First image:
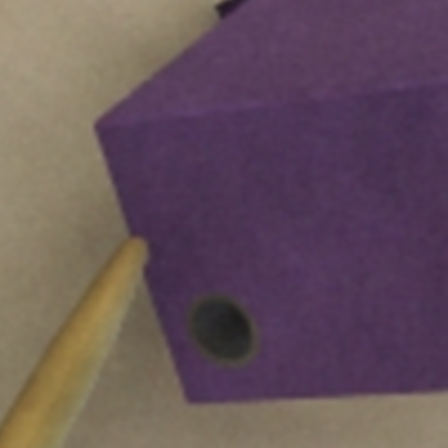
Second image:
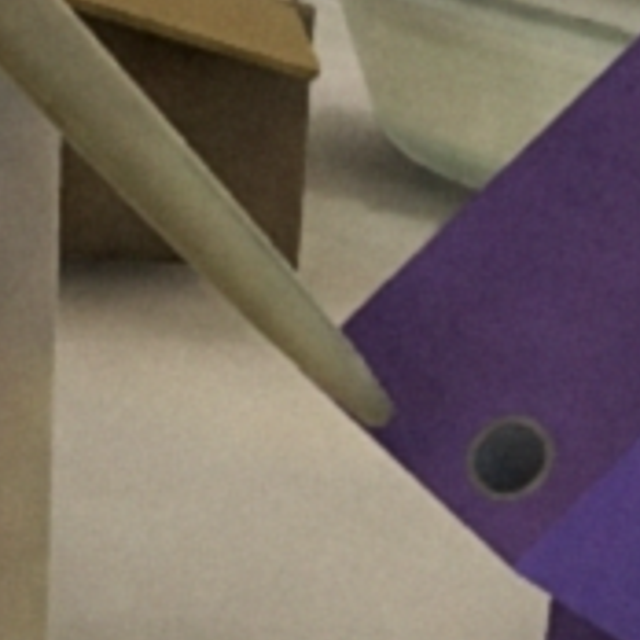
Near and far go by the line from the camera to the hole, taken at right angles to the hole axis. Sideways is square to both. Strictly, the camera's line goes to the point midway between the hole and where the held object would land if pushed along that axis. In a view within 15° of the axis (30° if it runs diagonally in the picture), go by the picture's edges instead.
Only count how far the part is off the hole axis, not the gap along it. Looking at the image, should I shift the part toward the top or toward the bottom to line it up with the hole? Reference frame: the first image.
Shift it toward the bottom of the image.

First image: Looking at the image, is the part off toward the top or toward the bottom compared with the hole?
It's off toward the top of the image.

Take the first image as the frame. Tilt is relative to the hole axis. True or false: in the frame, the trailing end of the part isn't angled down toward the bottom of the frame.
False

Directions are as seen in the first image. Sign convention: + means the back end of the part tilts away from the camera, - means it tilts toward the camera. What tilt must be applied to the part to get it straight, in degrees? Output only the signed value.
+2
